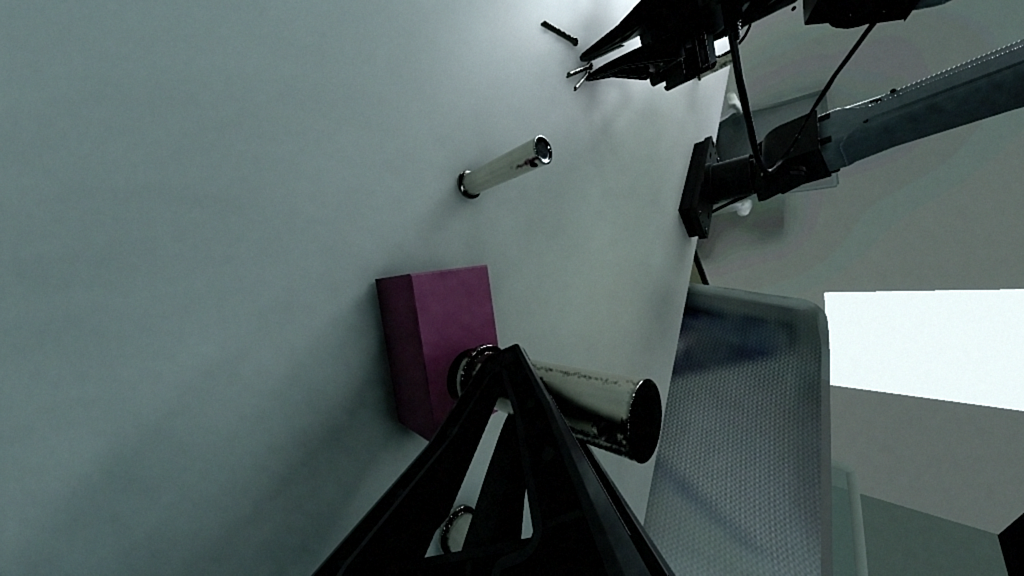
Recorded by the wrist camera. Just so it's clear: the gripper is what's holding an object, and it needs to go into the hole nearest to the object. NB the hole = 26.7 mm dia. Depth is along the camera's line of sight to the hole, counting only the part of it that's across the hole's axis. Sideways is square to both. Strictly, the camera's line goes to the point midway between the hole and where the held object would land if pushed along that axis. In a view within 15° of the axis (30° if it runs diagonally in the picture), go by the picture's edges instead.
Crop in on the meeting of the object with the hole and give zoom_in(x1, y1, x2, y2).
zoom_in(330, 150, 740, 560)
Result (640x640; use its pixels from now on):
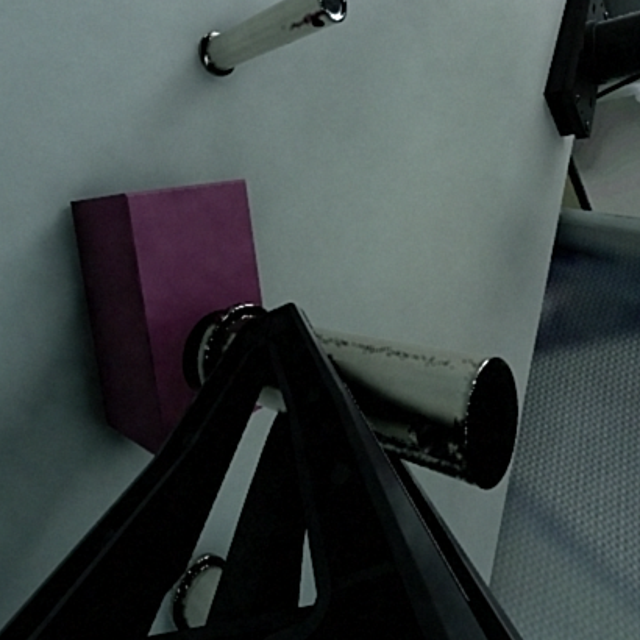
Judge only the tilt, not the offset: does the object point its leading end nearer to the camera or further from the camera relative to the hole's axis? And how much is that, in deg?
Further, 0.4°
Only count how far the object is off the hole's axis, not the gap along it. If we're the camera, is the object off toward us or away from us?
toward us
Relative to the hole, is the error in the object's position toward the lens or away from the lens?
Toward the lens
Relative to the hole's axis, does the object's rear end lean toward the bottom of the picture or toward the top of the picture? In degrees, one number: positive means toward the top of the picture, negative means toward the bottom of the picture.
0.2
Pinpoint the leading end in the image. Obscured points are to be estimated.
x=238, y=353
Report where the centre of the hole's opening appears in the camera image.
x=220, y=353
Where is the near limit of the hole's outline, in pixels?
x=185, y=344
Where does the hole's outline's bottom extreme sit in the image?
x=206, y=398
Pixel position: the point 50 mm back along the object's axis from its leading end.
x=413, y=399
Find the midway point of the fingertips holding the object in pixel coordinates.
x=300, y=350
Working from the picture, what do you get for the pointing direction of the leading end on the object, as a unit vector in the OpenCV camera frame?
[-0.69, 0.04, 0.72]
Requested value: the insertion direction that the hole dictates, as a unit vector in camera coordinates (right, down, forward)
[-0.70, 0.04, 0.72]
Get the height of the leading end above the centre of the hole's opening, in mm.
23.3 mm
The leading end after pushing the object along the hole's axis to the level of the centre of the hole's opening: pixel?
x=188, y=339
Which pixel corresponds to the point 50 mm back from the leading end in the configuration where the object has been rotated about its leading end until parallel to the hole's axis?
x=413, y=401
